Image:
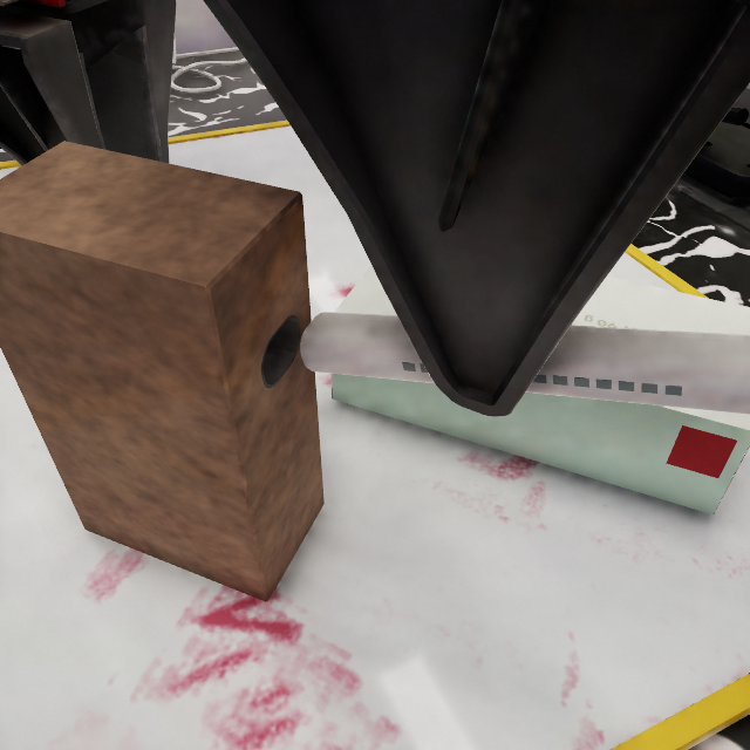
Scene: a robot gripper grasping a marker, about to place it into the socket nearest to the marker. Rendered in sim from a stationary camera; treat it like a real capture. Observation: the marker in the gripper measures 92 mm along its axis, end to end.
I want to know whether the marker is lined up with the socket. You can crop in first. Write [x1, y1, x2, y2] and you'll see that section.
[250, 250, 480, 480]
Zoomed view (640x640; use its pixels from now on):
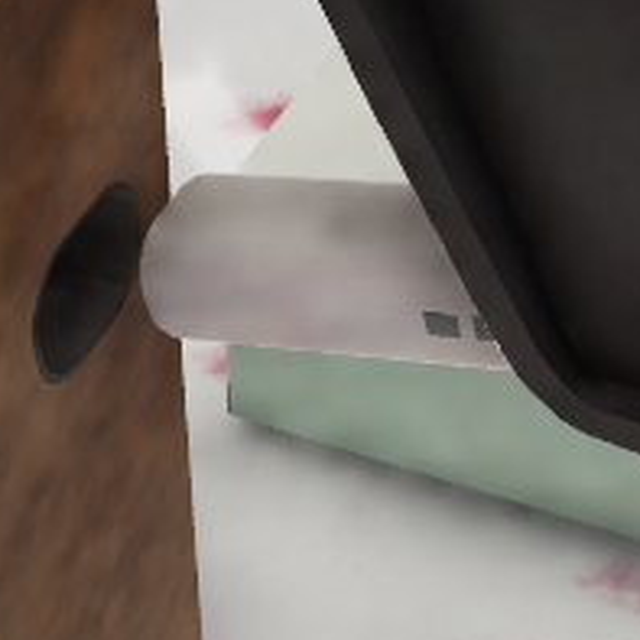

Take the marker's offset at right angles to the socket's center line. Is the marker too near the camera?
No

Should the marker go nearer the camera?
Yes

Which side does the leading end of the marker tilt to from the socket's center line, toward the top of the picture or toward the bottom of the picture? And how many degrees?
Down, 10°

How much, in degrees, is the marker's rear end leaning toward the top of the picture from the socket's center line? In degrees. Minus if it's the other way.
10

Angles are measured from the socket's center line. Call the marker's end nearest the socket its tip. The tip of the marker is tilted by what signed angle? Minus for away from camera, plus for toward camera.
-10°

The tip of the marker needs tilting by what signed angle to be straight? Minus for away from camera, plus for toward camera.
+10°

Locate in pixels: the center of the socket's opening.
(88, 282)

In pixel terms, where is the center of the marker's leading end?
(179, 253)

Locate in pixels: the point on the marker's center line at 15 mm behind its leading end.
(361, 267)

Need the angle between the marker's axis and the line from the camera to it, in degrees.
59°

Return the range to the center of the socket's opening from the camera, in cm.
14.0 cm

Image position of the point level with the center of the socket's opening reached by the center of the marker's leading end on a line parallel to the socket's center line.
(149, 245)

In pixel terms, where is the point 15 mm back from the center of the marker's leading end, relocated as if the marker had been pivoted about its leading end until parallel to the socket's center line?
(366, 305)
